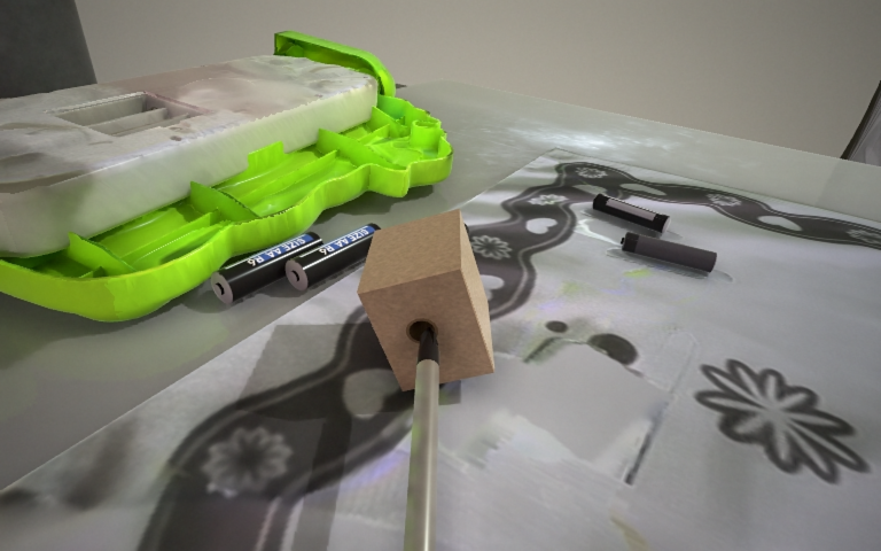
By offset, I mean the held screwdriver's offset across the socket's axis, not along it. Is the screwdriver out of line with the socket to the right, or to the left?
right

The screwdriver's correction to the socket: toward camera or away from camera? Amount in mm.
Away from camera, 2 mm.
